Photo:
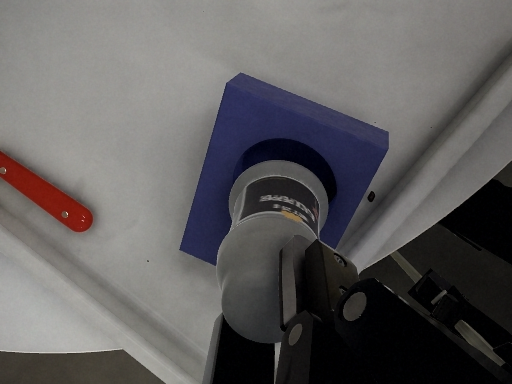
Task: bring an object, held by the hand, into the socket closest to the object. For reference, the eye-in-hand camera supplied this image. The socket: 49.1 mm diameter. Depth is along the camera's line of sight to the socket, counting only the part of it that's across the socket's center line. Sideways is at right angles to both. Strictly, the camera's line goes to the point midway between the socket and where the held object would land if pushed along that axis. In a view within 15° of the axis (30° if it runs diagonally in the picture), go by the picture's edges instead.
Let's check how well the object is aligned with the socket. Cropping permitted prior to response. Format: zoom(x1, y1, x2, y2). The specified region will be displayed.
zoom(80, 40, 390, 350)
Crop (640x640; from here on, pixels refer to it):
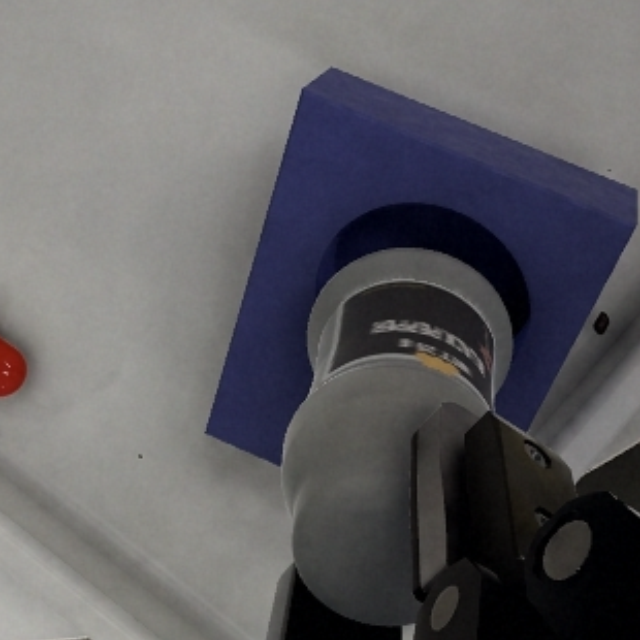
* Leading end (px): x=409, y=339
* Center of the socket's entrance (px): x=419, y=306
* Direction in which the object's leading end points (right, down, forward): [0.10, -0.45, 0.89]
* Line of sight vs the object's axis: 28°
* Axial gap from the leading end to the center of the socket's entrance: 9.6 mm
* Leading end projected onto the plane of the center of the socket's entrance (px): x=418, y=319

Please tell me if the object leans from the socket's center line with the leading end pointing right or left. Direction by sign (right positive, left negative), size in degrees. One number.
-8

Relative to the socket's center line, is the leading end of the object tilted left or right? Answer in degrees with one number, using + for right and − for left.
-8

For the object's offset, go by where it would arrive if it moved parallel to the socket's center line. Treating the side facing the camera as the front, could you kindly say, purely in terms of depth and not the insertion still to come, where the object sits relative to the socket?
Behind it

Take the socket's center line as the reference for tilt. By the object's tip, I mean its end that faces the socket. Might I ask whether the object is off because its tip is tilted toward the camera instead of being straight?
No

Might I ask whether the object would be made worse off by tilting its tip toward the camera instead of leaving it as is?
No
